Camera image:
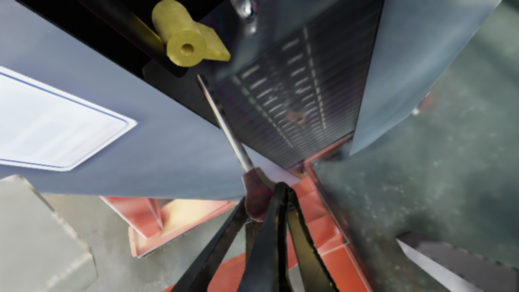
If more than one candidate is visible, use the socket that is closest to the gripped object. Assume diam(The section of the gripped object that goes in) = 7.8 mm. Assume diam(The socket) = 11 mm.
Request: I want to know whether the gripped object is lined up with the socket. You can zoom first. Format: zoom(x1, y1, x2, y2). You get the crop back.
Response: zoom(140, 10, 240, 110)
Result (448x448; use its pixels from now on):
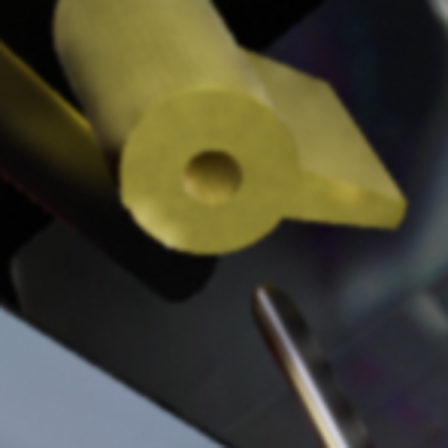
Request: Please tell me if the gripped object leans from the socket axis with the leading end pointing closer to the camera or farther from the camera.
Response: closer
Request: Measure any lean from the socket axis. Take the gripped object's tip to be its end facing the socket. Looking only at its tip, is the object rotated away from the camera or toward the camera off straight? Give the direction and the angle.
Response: Toward the camera, 8°
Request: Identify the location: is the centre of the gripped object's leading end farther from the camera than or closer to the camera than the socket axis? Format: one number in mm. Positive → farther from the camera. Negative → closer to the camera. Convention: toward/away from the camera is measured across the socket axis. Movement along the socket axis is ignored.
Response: 0.9
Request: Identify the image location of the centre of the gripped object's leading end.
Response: (263, 291)
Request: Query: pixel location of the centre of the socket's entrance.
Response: (213, 177)
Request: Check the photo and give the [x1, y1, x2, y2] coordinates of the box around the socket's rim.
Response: [183, 149, 242, 204]
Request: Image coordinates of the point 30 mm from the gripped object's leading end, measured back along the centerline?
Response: (333, 421)
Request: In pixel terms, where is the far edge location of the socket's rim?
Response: (225, 201)
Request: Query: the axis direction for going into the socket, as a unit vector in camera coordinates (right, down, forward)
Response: [-0.46, -0.79, 0.41]
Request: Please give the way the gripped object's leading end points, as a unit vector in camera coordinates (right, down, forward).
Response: [-0.48, -0.83, 0.28]
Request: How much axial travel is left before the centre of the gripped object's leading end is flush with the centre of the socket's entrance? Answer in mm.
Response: 31.6 mm
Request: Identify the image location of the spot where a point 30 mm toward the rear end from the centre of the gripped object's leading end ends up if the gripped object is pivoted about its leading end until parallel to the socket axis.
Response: (324, 409)
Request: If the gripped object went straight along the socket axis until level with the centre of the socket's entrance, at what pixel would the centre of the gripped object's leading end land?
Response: (207, 184)
